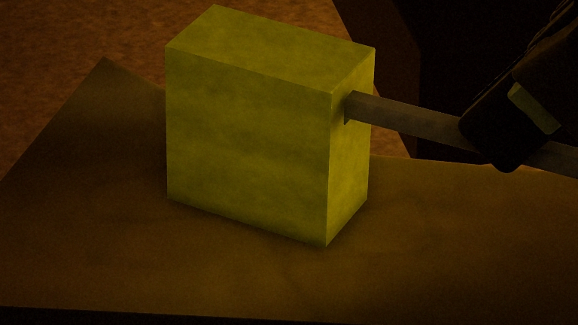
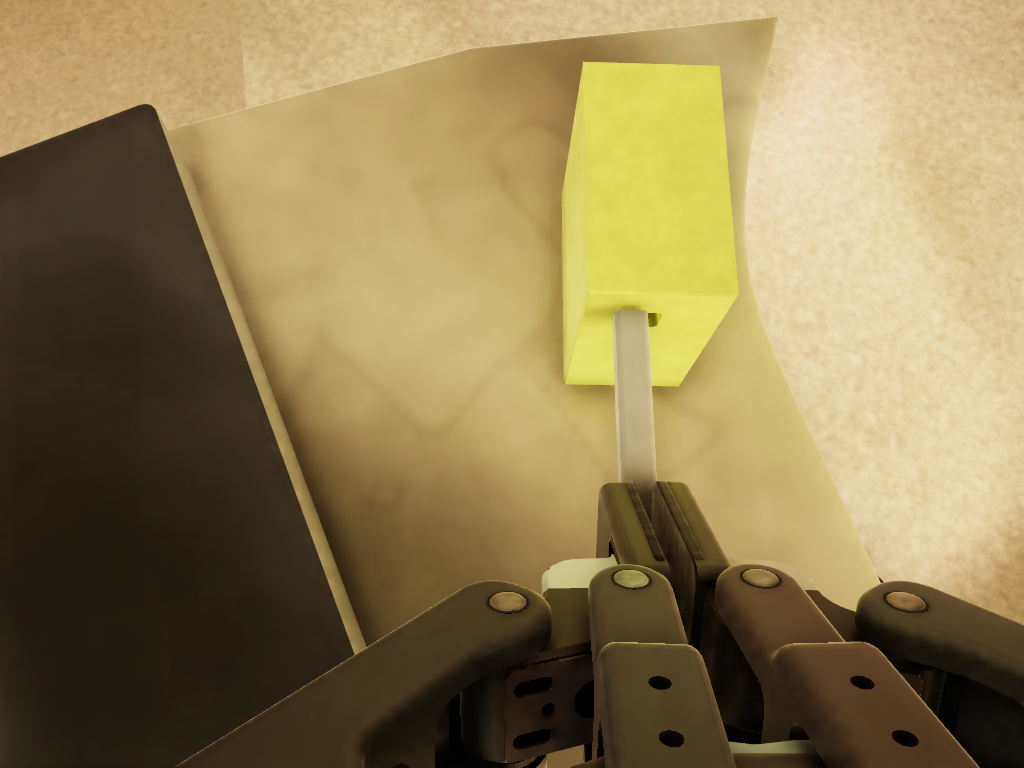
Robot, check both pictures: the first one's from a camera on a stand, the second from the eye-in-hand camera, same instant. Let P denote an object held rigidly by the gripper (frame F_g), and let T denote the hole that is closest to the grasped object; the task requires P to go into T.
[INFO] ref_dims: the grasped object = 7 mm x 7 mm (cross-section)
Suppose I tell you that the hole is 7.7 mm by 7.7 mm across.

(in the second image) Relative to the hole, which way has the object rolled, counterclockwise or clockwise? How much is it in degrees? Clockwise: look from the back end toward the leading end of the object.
1.6° counterclockwise
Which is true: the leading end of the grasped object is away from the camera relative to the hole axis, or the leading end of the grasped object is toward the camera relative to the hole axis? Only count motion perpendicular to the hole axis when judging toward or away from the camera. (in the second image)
toward
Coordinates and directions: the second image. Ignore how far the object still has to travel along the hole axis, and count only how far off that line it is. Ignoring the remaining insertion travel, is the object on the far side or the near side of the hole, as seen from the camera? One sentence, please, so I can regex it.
It is on the near side.
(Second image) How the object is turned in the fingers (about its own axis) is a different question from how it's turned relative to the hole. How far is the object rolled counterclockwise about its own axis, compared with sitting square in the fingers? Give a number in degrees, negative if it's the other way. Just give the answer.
1.3
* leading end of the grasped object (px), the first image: [349, 103]
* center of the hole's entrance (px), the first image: [349, 110]
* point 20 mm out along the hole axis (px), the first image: [408, 127]
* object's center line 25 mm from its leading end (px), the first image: [424, 123]
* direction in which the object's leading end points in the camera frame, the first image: [-0.89, -0.25, 0.38]
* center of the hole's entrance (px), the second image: [642, 319]
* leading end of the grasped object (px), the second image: [629, 317]
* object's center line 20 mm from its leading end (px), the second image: [633, 405]
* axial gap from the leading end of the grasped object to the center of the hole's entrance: 0.1 cm
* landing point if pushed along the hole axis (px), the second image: [629, 310]
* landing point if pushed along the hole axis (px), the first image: [344, 102]
